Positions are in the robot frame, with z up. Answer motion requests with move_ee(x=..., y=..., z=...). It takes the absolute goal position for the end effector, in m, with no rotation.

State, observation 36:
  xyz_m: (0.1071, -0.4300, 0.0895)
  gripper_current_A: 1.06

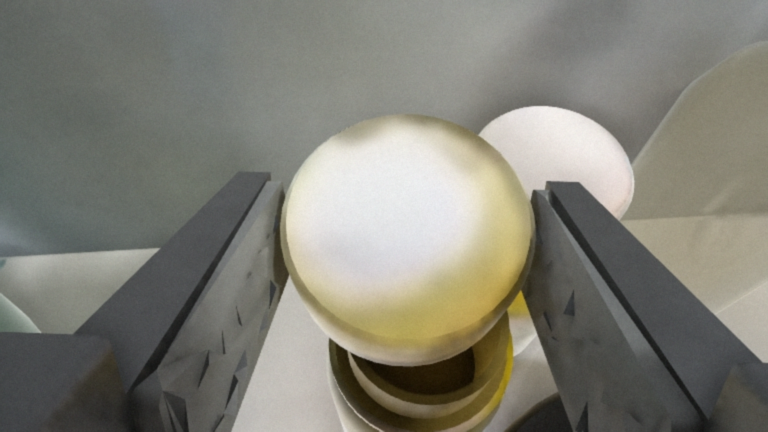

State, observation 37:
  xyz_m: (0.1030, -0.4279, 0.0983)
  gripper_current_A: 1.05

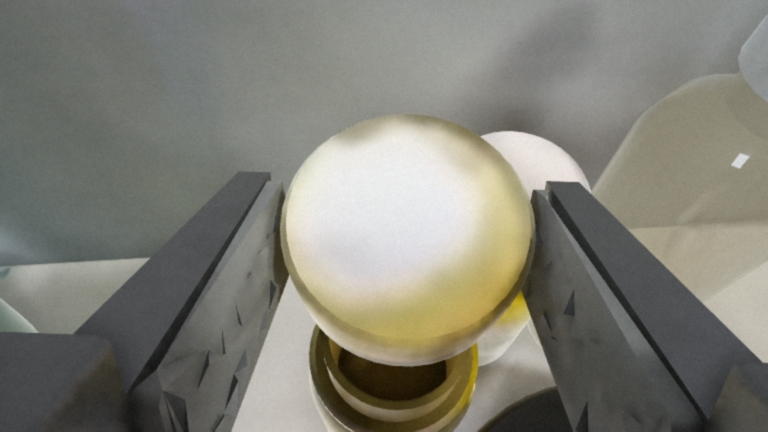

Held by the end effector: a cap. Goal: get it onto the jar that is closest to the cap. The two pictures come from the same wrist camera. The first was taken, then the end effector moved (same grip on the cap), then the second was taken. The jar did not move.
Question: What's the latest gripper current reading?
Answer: 1.05 A
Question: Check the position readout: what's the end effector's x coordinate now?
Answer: 0.1030 m
